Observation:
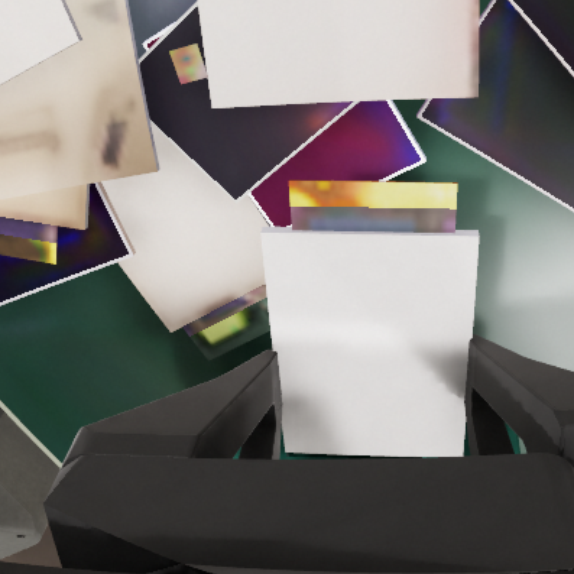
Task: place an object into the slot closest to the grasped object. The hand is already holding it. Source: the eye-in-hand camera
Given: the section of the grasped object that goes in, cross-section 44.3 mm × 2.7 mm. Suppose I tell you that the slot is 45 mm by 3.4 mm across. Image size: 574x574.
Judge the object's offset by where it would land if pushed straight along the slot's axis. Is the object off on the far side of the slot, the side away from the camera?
No
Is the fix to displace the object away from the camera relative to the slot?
Yes
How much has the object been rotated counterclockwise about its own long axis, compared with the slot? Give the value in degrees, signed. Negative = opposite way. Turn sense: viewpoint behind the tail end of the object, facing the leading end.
-2
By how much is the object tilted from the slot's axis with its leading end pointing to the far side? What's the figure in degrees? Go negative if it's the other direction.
-11
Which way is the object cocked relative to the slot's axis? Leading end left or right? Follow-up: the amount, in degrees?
1° left
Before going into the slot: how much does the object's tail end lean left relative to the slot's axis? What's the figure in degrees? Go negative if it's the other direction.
-1
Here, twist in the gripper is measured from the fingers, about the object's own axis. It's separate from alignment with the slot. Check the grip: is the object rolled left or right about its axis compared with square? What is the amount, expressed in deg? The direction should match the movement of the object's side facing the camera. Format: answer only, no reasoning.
4° left
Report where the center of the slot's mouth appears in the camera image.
(374, 452)
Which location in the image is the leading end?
(373, 452)
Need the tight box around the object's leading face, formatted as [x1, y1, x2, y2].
[287, 445, 460, 458]
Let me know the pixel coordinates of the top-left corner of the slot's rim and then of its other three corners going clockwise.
(287, 445), (462, 446), (462, 457), (286, 456)
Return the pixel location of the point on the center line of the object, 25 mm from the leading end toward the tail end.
(372, 376)
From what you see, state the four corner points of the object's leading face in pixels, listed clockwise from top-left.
(288, 445), (460, 450), (460, 458), (287, 452)
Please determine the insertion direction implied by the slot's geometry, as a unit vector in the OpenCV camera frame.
[-0.01, 0.74, 0.67]
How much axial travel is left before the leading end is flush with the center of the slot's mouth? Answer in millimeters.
4.1 mm
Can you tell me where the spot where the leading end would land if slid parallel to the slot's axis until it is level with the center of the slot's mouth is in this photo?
(374, 461)
